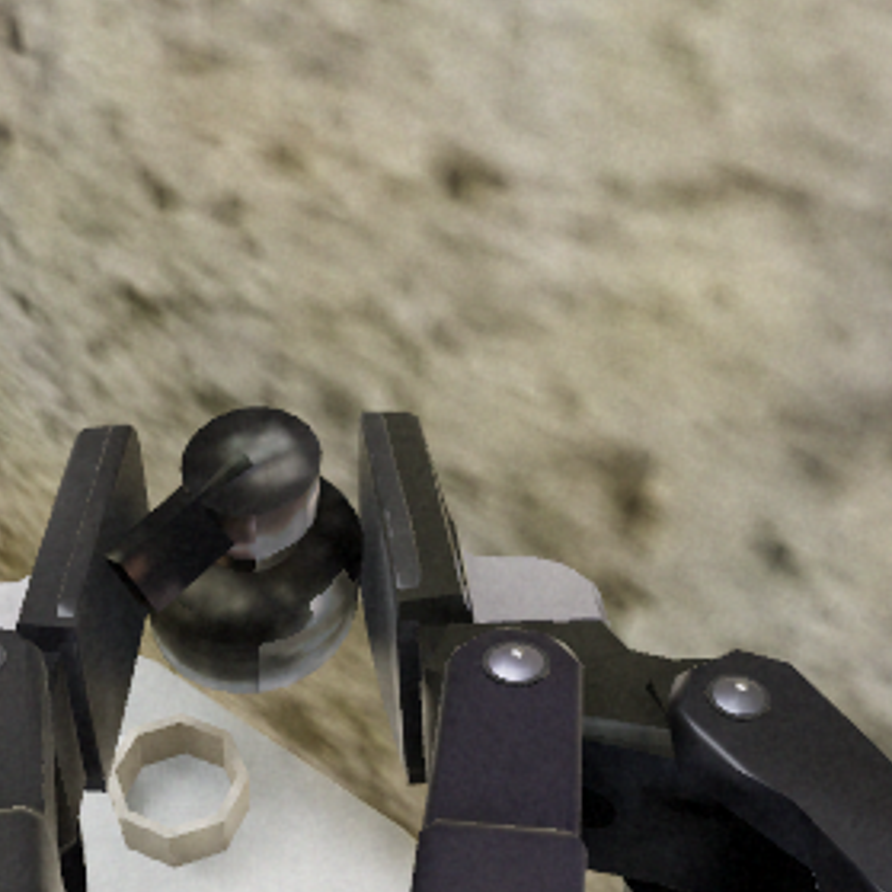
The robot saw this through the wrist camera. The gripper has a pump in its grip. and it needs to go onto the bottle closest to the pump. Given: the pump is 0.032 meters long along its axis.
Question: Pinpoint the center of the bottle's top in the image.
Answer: (175, 773)

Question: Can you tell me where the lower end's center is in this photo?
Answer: (253, 604)

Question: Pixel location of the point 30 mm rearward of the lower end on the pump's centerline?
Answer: (250, 460)

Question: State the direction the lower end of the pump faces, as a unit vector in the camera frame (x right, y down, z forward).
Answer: [0.00, 0.46, 0.89]

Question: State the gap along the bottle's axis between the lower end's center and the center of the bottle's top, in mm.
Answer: 28.3 mm

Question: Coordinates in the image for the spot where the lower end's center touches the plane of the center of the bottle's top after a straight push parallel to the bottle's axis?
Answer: (257, 732)

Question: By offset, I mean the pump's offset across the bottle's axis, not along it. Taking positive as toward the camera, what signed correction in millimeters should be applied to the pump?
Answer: +5.6 mm

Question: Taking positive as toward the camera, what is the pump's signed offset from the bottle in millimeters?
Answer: -5.6 mm

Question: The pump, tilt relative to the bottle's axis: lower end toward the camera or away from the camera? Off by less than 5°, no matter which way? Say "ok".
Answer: Away

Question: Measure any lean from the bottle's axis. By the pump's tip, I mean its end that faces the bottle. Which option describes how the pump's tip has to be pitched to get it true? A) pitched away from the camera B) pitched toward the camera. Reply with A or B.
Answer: B
